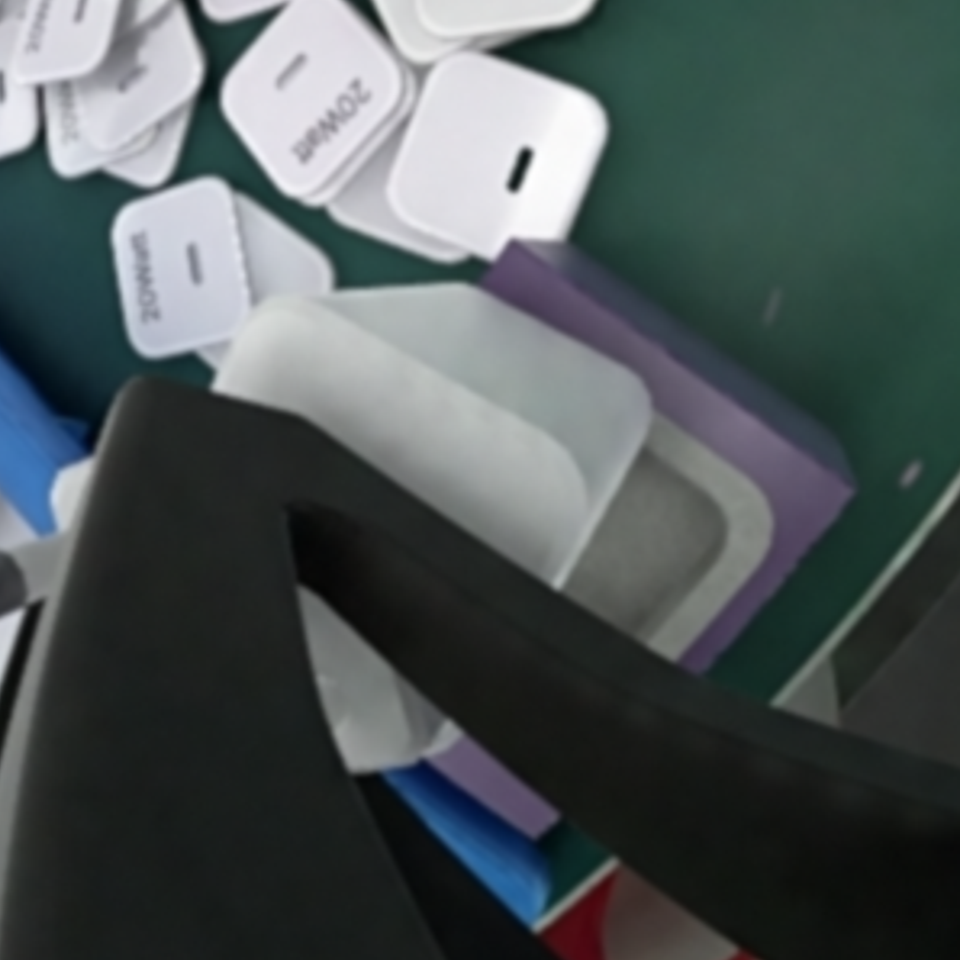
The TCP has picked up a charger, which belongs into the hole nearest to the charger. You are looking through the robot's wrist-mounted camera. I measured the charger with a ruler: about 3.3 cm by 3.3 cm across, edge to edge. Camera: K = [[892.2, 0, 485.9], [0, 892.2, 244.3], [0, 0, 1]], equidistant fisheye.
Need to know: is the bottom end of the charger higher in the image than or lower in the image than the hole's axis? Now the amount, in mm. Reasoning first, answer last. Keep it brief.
Leading end at (493, 441), hole at (557, 545)
Gap along the axis ≈ 2.0 mm
Pushed straight in, it lands at (498, 438)
Its miss has a component of 102.3 px up in the image
Scale that way ≈ 7.42 px/mm
Offset = 102.3 / 7.42 = 13.8 mm
=> 13.8 mm higher
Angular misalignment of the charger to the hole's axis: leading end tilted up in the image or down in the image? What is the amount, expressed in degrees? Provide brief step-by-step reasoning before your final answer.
Leading end at (493, 441)
20 mm back along its center line: (439, 477)
If it were straight, that would be at (439, 478)
The difference has a component of 0.8 px up in the image
At about 9.1 px/mm, that's 0.8 / 9.1 = 0.1 mm
Its rear end leans asin(0.1 / 20) = 0° that way
=> 0 degrees
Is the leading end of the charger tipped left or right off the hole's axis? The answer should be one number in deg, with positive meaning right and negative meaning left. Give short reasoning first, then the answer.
Leading end at (493, 441)
20 mm back along its center line: (439, 477)
If it were straight, that would be at (439, 478)
The difference has a component of 0.3 px right
At about 8.93 px/mm, that's 0.3 / 8.93 = 0.0 mm
Its rear end leans asin(0.0 / 20) = 0° that way
=> 0
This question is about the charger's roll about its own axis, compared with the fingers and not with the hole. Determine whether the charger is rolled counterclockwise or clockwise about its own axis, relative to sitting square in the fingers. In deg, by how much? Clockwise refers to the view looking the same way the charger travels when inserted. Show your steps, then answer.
Across its leading end, its midline runs from (385, 379) to (607, 505)
Square in the fingers, that would run from (393, 365) to (599, 518)
So it's rolled about 7° counterclockwise
=> 7 degrees counterclockwise
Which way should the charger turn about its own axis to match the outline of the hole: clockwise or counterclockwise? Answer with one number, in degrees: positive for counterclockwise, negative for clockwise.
-8
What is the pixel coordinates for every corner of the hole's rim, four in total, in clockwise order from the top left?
(526, 357), (749, 522), (584, 712), (383, 557)
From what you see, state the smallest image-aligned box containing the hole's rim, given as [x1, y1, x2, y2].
[383, 357, 749, 712]
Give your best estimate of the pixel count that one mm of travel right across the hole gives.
7.6
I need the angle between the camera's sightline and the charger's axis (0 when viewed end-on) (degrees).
20
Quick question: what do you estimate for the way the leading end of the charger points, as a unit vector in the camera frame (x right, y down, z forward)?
[0.29, 0.02, 0.96]
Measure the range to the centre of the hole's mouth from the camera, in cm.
11.7 cm
